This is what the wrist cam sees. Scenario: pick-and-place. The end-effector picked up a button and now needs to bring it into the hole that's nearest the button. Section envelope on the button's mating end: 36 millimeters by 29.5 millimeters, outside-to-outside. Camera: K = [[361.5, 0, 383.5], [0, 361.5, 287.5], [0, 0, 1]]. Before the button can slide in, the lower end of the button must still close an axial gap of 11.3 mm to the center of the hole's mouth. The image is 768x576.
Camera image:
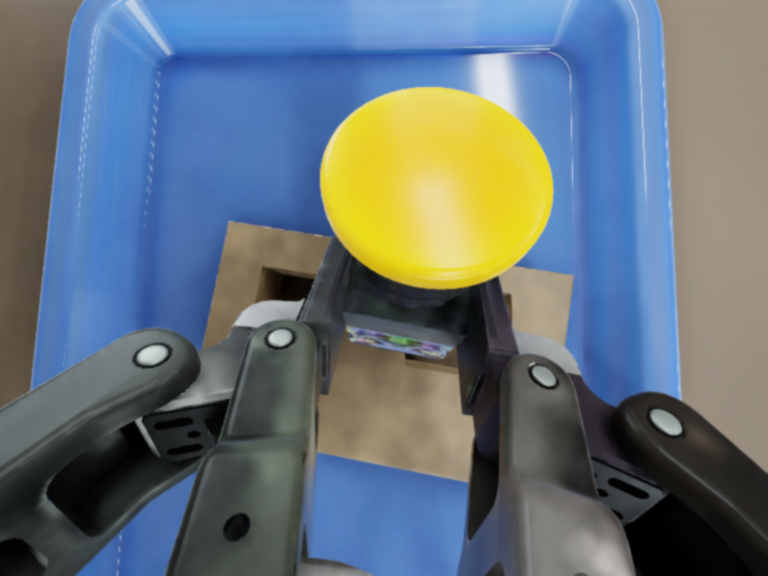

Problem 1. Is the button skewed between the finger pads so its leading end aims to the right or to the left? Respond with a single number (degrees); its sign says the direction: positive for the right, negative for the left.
+1
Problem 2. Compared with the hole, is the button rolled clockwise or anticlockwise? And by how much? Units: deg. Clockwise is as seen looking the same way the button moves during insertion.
1° clockwise
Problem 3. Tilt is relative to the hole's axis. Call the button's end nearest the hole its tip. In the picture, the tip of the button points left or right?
left
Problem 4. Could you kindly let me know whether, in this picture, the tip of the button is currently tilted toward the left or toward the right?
The tip is tilted toward the left.
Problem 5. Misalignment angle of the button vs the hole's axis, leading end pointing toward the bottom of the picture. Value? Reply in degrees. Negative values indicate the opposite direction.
+16
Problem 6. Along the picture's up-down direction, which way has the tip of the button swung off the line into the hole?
Downward
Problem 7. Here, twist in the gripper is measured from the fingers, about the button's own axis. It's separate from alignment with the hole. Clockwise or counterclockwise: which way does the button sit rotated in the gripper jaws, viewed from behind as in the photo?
Clockwise
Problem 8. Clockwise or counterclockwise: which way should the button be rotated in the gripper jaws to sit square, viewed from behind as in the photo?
Counterclockwise
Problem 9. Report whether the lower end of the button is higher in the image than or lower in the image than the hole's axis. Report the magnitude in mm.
6.0 mm higher
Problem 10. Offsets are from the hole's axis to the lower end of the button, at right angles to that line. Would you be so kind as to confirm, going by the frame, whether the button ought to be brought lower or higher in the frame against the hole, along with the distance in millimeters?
Lower, 6.0 mm
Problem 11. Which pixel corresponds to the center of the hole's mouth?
(458, 329)
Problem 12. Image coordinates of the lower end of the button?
(402, 313)
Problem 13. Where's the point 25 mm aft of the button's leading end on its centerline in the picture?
(408, 288)
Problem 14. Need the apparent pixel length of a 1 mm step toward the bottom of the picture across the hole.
2.6
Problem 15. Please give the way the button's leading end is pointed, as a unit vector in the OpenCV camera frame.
[-0.03, 0.36, 0.93]
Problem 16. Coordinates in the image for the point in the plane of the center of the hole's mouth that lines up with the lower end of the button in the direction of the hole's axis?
(402, 314)
